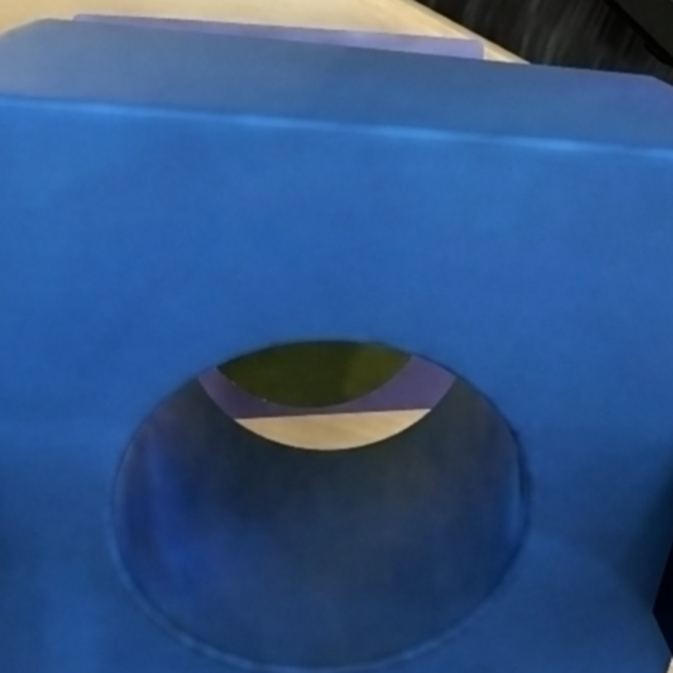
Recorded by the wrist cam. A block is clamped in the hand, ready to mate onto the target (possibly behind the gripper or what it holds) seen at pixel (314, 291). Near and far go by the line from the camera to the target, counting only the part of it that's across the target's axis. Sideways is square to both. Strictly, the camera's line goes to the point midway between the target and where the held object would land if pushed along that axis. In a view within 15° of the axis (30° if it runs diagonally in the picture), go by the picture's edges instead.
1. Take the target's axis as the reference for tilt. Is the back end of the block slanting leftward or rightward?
It slants leftward.
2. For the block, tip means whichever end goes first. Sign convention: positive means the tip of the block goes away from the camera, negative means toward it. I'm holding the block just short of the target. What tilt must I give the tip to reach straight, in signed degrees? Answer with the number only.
6
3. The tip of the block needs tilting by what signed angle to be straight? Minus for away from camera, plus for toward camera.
-6°
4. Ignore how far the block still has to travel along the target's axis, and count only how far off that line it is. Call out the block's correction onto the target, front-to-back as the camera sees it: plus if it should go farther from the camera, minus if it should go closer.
-2.2 mm
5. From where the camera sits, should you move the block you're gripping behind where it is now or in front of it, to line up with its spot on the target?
In front
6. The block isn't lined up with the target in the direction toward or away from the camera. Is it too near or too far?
Too far
